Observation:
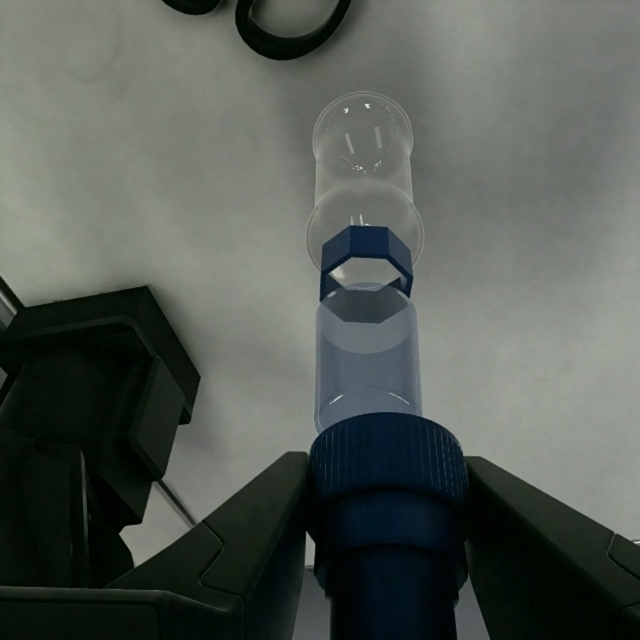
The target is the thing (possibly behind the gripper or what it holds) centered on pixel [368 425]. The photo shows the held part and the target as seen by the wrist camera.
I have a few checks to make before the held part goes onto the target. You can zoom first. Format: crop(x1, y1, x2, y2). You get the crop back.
crop(140, 270, 510, 640)
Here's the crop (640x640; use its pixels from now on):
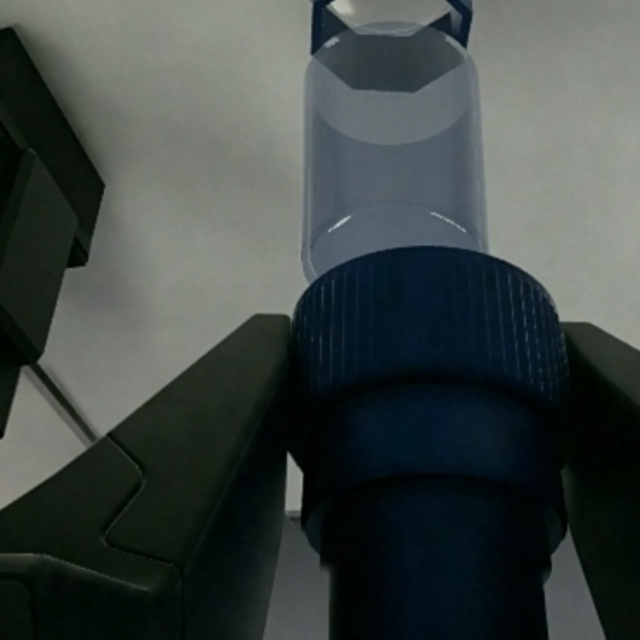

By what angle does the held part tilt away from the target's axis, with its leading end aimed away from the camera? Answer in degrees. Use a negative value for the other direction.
1.3

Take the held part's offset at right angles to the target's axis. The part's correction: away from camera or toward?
Toward the camera.

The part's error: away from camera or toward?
Away from the camera.
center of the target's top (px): (394, 268)
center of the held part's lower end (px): (424, 327)
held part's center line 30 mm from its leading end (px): (437, 630)
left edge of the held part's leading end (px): (292, 329)
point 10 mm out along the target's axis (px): (396, 349)
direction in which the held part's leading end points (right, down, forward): [0.04, -0.67, 0.74]

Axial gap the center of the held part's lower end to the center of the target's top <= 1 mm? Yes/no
no
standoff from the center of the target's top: 5.8 mm
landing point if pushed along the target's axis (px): (422, 282)
